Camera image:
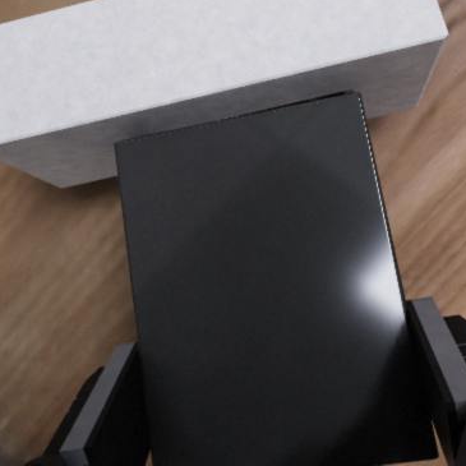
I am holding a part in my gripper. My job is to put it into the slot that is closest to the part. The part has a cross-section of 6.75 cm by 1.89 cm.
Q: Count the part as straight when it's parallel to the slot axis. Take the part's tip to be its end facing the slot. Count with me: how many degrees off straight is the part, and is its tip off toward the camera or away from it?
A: 8 degrees, toward the camera.
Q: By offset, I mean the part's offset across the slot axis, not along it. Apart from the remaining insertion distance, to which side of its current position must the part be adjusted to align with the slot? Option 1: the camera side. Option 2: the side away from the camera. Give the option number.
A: 2
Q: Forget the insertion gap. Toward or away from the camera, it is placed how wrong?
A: Too much toward the camera
